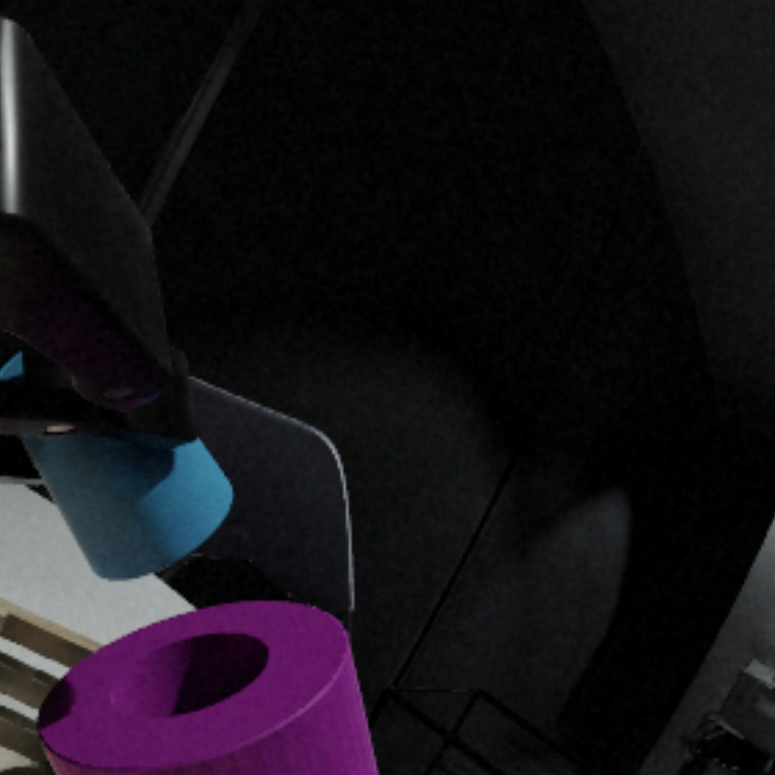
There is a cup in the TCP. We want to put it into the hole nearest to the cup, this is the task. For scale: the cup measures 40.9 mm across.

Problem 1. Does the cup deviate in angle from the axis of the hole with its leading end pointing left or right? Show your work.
Leading end at (160, 525)
20 mm back along its center line: (120, 462)
If it were straight, that would be at (137, 450)
The difference has a component of 19.3 px left
At about 4.11 px/mm, that's 19.3 / 4.11 = 4.7 mm
Its rear end leans asin(4.7 / 20) = 14° that way, so its leading end points right
Answer: Right
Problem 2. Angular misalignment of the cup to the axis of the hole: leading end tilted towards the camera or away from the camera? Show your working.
If it were straight, the cup would be seen about 76° from end-on
It's seen about 63° from end-on
Its rear end leans 76 - 63 = 13° towards the camera, so its leading end points away from the camera
Answer: Away
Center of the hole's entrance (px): (188, 671)
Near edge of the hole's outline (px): (199, 710)
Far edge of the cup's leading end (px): (146, 495)
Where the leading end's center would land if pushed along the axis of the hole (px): (202, 660)
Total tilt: 19 deg
